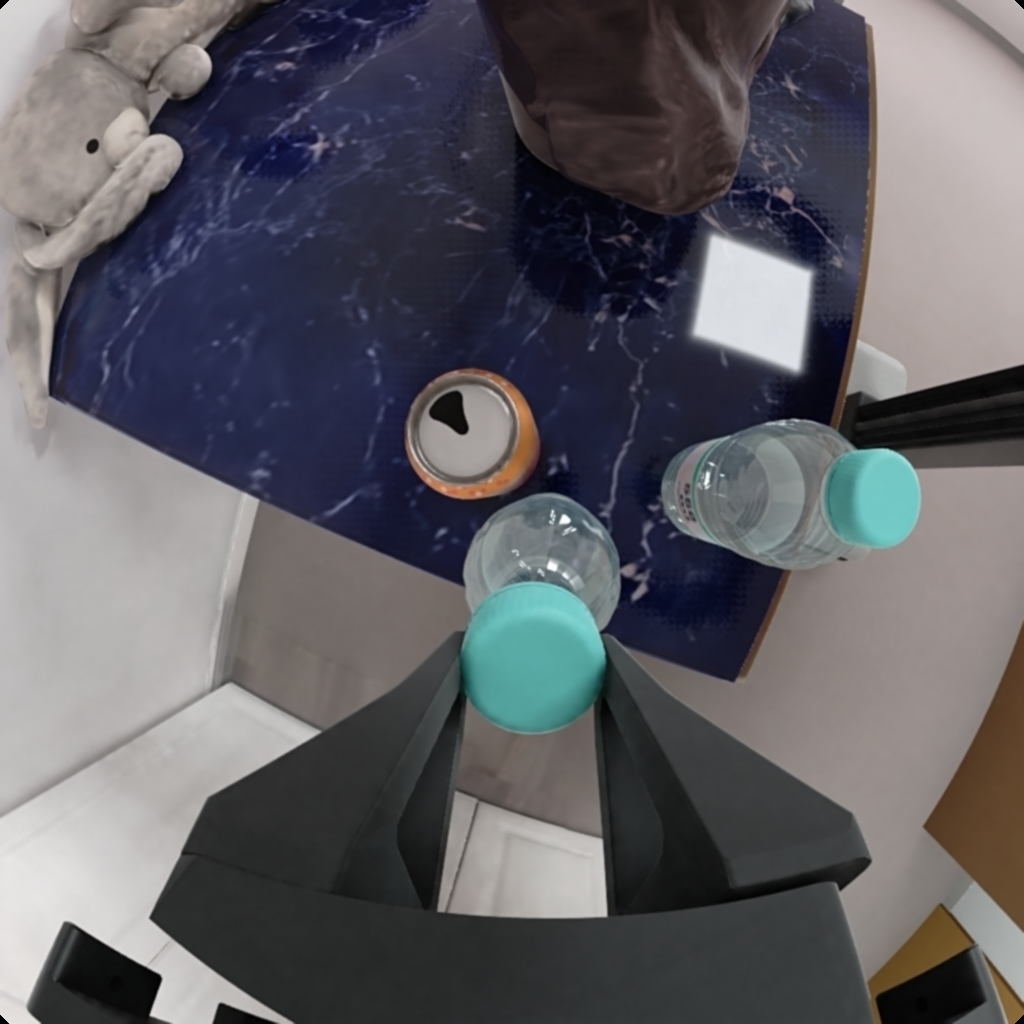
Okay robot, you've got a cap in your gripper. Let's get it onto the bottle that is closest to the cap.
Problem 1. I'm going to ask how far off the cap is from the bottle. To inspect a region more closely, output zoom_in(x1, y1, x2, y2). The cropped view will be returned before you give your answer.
zoom_in(390, 500, 640, 750)
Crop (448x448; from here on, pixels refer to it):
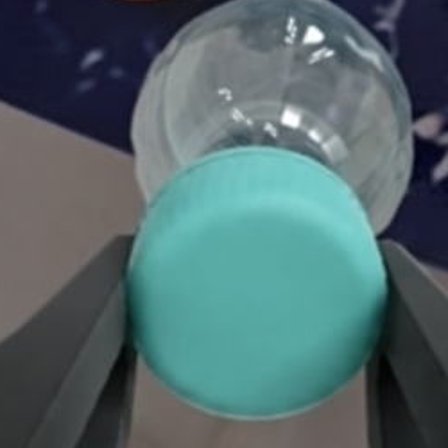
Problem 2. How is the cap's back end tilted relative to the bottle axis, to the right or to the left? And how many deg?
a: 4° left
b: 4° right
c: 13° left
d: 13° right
b
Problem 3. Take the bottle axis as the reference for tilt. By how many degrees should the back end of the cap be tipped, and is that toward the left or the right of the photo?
4°, toward the left.
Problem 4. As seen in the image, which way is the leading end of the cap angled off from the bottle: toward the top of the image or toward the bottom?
top
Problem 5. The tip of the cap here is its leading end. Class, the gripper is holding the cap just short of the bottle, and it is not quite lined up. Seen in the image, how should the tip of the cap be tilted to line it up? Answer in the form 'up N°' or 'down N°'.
down 4°
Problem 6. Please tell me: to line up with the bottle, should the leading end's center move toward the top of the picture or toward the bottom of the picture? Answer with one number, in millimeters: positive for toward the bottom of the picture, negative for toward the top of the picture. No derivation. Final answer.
0.0
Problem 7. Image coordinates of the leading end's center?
(254, 260)
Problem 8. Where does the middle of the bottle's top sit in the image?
(263, 193)
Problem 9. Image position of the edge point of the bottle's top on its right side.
(358, 194)
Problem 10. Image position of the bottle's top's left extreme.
(170, 191)
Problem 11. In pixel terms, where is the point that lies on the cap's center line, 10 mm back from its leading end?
(255, 292)
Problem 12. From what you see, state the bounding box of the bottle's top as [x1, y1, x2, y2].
[170, 100, 358, 281]
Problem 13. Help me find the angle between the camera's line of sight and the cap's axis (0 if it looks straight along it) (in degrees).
22
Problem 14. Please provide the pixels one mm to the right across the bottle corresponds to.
5.9
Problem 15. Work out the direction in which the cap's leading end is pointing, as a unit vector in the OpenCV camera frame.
[0.02, -0.12, 0.99]
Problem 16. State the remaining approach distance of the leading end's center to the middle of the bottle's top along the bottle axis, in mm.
Hard to tell when looking along the axis: probably 27 to 43 mm. A look from the side would help.
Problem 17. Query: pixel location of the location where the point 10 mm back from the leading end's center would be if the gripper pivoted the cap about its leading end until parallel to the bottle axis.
(249, 287)
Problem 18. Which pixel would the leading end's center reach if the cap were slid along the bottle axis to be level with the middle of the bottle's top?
(265, 193)
